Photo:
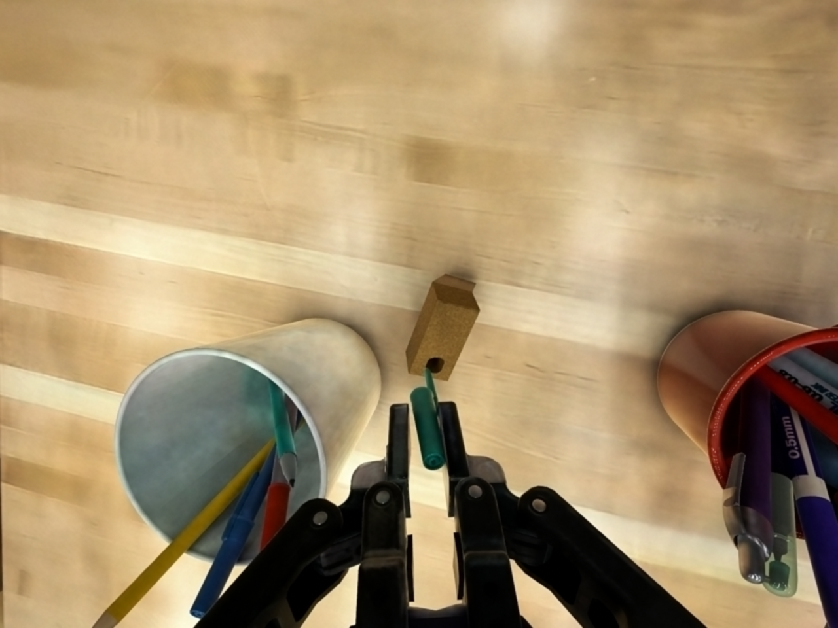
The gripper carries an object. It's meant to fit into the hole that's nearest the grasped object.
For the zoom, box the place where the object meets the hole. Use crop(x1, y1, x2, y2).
crop(370, 300, 490, 420)
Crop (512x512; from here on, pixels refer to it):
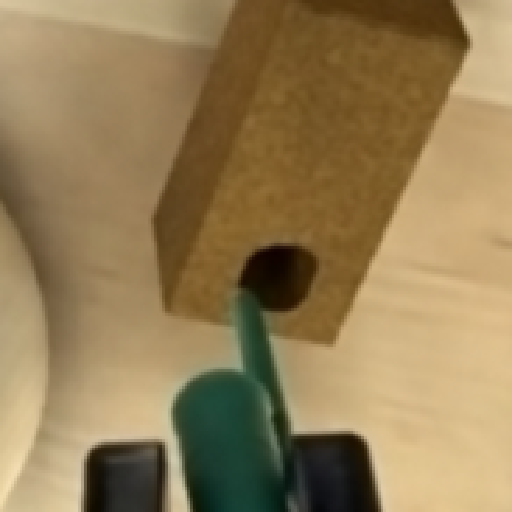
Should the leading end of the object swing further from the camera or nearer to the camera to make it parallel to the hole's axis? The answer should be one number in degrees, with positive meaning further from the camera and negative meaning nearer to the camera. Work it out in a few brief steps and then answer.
If it were straight, the object would be seen about 39° from end-on
It's seen about 32° from end-on
Its tail end leans 39 - 32 = 7° nearer to the camera, so its leading end points further from the camera
Answer: -7
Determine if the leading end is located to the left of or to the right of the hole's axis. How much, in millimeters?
Left, 4.3 mm
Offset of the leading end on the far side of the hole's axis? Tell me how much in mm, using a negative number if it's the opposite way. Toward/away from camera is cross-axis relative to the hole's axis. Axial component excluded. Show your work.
Leading end at (242,298), hole at (277,277)
Gap along the axis ≈ 11.7 mm
Pushed straight in, it lands at (230,235)
Its miss has a component of 51.3 px nearer to the camera
Scale that way ≈ 6.81 px/mm
Offset = 51.3 / 6.81 = 7.5 mm
Answer: -7.5
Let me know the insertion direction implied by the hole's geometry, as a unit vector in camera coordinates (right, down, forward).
[-0.11, -0.52, 0.85]
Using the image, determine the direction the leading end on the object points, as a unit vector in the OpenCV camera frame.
[-0.09, -0.41, 0.91]
